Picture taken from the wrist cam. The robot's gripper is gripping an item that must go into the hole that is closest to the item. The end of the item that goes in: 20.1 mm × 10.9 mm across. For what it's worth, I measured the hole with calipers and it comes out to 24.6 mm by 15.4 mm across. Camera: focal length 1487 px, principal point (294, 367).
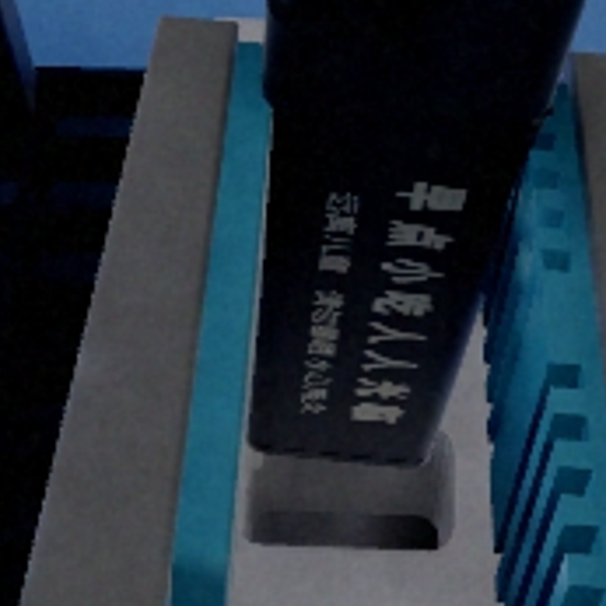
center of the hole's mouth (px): (345, 484)
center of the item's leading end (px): (338, 418)
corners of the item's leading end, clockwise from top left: (250, 363), (434, 382), (429, 474), (240, 455)
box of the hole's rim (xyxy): [233, 419, 454, 552]
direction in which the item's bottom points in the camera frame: [-0.05, 0.44, 0.89]
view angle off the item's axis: 24.9°
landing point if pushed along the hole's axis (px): (338, 462)
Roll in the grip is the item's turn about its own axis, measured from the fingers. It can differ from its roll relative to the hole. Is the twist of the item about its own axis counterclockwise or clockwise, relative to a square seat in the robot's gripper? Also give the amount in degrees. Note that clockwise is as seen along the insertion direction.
clockwise, 1.4°
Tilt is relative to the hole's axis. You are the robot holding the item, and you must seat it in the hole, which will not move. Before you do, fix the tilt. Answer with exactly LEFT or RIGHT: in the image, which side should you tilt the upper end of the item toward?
LEFT
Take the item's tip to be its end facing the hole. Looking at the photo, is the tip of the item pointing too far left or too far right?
It's pointing too far left.
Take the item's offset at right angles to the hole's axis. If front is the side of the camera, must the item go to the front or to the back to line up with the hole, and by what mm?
To the front, 2.7 mm.
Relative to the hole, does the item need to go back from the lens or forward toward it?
Forward toward the lens, 2.7 mm.
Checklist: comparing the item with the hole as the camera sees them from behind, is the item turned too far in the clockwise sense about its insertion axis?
Yes
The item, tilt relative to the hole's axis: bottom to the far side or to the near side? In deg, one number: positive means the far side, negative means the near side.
1.4
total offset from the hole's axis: 2.8 mm
